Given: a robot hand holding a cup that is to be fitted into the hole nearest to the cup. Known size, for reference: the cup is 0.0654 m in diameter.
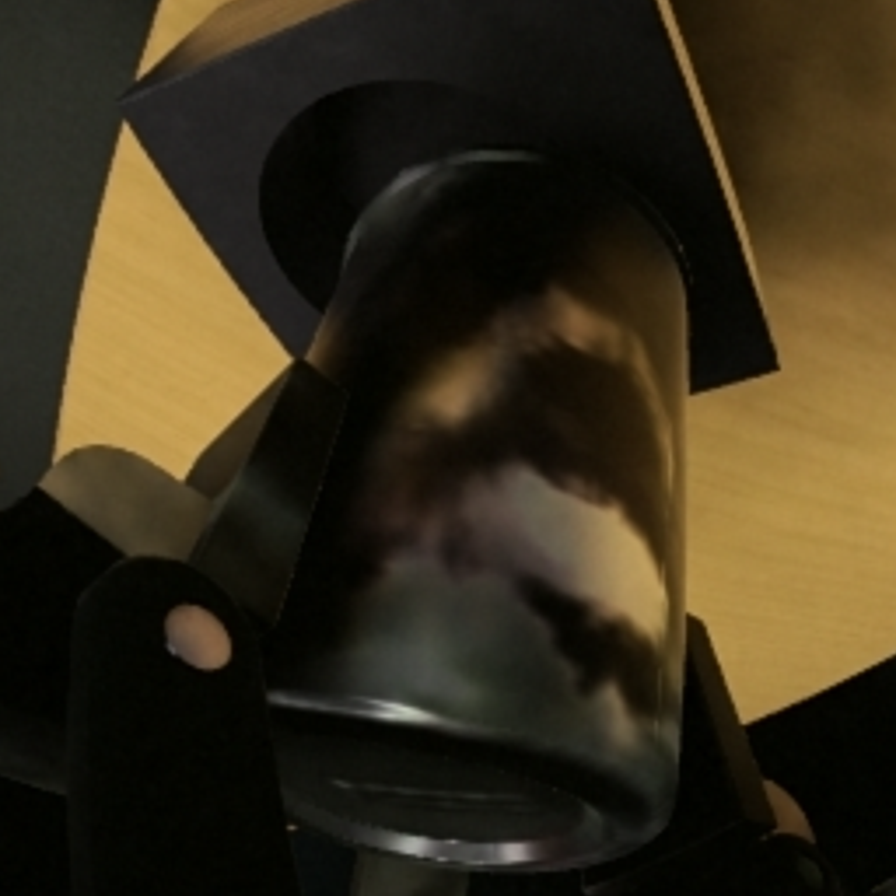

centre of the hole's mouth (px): (424, 239)
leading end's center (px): (515, 309)
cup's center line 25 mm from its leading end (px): (497, 398)
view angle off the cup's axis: 35°
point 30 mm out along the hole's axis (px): (391, 355)
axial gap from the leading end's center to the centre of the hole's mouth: 8.3 mm
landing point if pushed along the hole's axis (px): (518, 279)
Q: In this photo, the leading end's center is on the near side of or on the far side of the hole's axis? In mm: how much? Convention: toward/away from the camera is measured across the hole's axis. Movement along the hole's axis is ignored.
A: far side, 5.2 mm
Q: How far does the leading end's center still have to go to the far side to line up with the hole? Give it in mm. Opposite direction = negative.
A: -5.2
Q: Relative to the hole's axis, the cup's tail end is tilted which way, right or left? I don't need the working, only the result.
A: left
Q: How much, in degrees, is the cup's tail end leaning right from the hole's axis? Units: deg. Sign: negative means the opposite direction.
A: -3
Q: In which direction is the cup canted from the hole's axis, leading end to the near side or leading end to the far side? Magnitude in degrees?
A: far side, 8°
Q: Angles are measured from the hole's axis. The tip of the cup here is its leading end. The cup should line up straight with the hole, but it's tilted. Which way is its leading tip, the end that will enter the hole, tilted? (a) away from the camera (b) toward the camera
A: a
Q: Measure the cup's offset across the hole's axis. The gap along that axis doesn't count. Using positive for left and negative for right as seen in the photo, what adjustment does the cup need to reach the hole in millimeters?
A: +18.7 mm
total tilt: 9°
